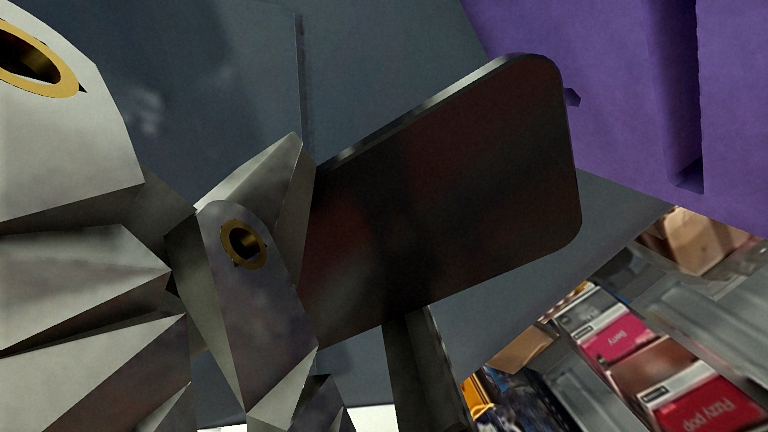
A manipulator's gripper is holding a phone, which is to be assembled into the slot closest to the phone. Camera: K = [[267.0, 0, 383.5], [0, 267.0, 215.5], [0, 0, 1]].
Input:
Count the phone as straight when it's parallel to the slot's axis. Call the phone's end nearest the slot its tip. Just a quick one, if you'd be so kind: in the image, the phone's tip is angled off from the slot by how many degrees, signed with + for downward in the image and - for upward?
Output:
+14.9°

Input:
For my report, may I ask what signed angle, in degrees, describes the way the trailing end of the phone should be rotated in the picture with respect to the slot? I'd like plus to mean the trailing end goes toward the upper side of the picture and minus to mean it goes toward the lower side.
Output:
-14.9°

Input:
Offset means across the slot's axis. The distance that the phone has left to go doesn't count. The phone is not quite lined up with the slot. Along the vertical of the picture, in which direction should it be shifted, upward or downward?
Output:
Downward

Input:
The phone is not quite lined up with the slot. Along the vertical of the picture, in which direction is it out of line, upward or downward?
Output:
Upward

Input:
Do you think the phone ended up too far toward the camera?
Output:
Yes

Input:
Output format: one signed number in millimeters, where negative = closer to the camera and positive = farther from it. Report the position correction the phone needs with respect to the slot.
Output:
3

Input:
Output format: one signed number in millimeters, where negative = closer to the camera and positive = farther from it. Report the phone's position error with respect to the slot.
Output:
-3
